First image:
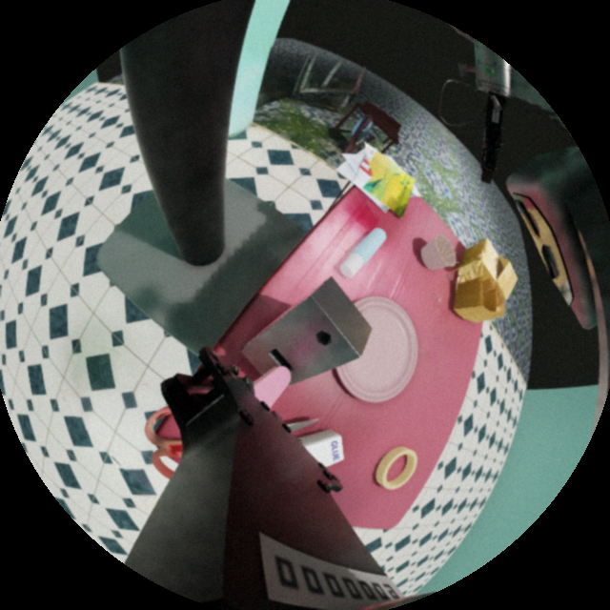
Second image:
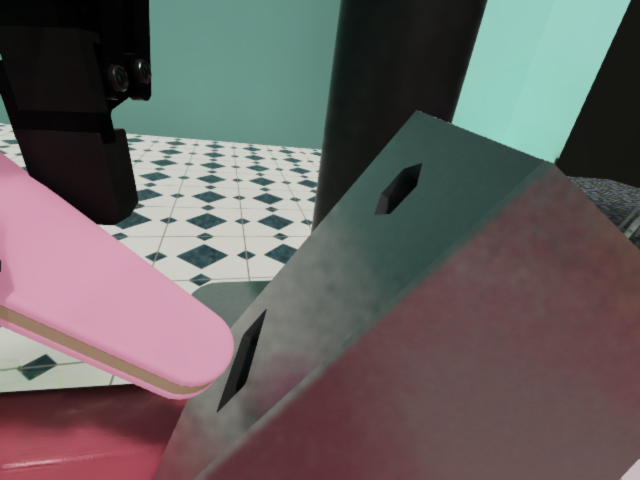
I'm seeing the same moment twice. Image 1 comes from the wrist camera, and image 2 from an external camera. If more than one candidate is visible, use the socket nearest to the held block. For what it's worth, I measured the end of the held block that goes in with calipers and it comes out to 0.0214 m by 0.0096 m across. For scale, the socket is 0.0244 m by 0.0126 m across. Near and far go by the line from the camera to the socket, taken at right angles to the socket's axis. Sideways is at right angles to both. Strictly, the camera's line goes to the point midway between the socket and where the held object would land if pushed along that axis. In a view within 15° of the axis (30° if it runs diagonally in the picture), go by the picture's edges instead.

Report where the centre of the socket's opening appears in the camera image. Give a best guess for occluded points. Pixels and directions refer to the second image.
(244, 355)

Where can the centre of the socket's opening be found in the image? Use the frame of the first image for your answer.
(280, 361)

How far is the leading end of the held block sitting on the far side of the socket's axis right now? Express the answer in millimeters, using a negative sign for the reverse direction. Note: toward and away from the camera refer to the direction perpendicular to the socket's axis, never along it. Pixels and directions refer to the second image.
-6.6

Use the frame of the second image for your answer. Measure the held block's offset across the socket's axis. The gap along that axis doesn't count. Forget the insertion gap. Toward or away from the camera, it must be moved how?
Away from the camera

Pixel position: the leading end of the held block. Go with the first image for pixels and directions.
(285, 370)

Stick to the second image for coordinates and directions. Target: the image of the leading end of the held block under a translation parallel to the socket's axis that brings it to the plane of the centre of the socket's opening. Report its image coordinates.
(238, 380)

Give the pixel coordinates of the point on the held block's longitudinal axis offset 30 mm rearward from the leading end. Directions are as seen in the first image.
(263, 392)

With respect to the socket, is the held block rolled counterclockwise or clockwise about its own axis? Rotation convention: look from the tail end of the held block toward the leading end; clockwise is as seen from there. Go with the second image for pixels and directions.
clockwise

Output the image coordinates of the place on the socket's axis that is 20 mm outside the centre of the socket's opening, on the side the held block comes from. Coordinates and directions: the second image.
(169, 313)

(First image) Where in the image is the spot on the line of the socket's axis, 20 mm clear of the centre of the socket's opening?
(268, 376)

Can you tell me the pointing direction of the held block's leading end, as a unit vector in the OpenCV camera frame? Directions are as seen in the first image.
[0.50, -0.36, 0.78]

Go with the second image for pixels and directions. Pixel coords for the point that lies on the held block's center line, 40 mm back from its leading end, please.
(48, 265)

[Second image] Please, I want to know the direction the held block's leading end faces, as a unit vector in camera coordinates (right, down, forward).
[0.79, 0.59, 0.17]

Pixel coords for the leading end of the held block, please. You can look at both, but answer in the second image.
(222, 371)

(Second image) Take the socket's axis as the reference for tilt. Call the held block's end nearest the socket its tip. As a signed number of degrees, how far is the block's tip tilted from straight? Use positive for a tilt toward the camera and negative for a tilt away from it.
+3.8°

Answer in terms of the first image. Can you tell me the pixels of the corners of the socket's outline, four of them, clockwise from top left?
(267, 353), (275, 348), (294, 369), (286, 373)

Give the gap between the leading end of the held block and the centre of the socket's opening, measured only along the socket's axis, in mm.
4.2 mm

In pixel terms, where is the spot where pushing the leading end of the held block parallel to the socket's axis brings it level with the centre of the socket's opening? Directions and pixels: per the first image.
(288, 367)

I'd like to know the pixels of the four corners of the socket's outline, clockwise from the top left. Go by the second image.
(267, 307), (245, 383), (215, 414), (243, 334)

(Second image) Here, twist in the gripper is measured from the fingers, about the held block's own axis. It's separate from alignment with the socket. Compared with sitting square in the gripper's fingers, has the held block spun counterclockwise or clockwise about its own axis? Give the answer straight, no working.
clockwise
